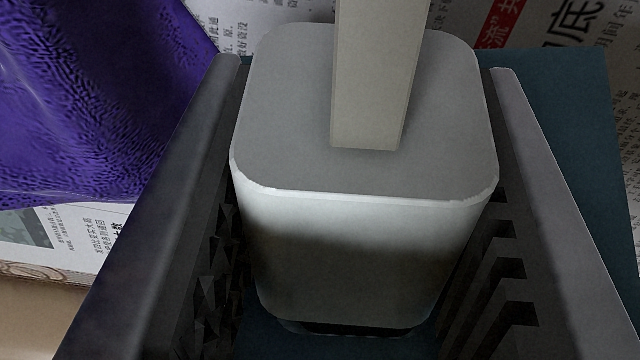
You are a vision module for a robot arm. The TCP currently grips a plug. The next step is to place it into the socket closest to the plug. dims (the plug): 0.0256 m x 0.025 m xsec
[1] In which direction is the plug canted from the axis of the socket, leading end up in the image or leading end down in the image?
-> Down
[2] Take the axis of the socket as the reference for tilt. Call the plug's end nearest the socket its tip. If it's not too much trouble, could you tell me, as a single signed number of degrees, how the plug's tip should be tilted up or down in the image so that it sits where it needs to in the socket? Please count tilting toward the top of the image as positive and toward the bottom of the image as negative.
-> +20°
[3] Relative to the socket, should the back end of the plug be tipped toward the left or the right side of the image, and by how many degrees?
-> Toward the left side, 7 degrees
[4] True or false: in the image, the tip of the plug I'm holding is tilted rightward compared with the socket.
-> False
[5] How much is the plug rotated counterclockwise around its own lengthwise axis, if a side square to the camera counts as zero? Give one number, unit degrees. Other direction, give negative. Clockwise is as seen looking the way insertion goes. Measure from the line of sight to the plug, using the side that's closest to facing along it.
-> 4
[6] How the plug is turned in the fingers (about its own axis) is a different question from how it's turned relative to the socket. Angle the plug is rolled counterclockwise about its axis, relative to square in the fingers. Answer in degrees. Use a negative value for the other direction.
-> 0
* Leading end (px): [347, 243]
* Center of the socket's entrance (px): [350, 254]
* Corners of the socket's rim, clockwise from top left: [281, 178], [427, 179], [431, 340], [270, 332]
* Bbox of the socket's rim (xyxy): [270, 178, 431, 340]
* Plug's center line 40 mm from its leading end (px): [375, 7]
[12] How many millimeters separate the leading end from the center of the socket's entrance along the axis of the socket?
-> Unclear from nearly end-on: about 1 to 12 mm. A side view would help.
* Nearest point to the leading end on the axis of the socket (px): [347, 244]
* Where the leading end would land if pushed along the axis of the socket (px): [350, 253]
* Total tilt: 21°
